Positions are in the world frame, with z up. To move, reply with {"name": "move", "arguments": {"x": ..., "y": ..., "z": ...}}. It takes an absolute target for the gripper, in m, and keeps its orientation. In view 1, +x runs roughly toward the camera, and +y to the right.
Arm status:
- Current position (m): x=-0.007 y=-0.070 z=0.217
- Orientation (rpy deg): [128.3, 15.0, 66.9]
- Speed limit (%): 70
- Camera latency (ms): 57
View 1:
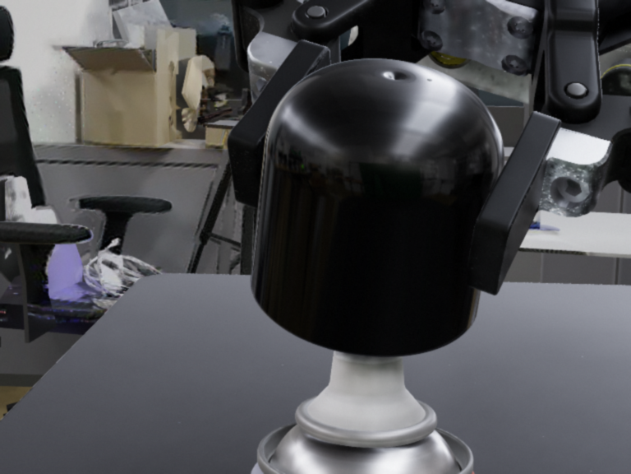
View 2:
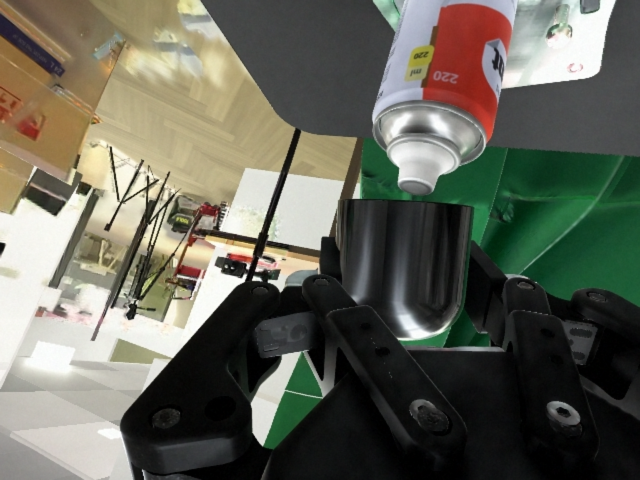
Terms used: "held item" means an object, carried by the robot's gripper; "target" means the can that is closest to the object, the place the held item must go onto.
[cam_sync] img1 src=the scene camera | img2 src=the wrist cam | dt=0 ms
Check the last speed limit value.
70%
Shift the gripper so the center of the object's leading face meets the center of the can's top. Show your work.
Now at x=-0.007 y=-0.070 z=0.217
Move by x=0.010 y=0.001 z=-0.012
x: -0.007 + 0.010 = 0.003
y: -0.070 + 0.001 = -0.069
z: 0.217 - 0.012 = 0.205
So: {"name": "move", "arguments": {"x": 0.003, "y": -0.069, "z": 0.205}}
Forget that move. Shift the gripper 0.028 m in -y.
{"name": "move", "arguments": {"x": -0.007, "y": -0.098, "z": 0.217}}
